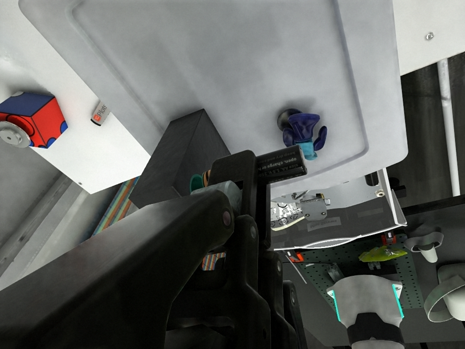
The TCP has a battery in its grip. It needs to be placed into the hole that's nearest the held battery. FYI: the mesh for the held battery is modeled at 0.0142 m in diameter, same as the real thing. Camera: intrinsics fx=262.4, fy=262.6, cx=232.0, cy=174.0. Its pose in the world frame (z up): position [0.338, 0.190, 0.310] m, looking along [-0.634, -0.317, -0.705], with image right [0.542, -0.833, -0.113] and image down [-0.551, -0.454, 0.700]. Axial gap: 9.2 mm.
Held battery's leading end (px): (206, 185)
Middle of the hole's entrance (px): (200, 191)
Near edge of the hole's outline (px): (192, 193)
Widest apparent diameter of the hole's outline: 31 px
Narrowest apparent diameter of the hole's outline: 16 px
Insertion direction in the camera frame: [-0.89, 0.24, 0.38]
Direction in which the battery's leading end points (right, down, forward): [-0.90, 0.25, 0.37]
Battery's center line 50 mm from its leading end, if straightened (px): (302, 160)
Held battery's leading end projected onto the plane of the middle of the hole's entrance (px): (191, 189)
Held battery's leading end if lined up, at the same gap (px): (214, 188)
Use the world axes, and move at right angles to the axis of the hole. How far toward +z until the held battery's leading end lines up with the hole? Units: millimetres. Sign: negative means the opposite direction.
-5
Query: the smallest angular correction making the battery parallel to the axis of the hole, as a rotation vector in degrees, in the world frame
[0, -1, 0]
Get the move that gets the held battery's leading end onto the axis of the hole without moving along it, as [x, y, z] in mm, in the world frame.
[-3.8, -6.3, -4.6]
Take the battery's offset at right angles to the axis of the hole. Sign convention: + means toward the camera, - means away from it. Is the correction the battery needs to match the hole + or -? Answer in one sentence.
The correction is -.
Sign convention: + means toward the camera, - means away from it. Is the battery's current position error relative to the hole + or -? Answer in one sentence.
The error is +.
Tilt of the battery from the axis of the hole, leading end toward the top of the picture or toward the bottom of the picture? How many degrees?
0°
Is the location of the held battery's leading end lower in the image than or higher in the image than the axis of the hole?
Higher
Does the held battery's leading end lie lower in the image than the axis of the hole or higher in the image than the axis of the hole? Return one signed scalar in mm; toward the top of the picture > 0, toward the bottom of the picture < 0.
2
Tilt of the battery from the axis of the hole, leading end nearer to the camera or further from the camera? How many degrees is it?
Nearer, 1°
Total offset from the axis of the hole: 9 mm
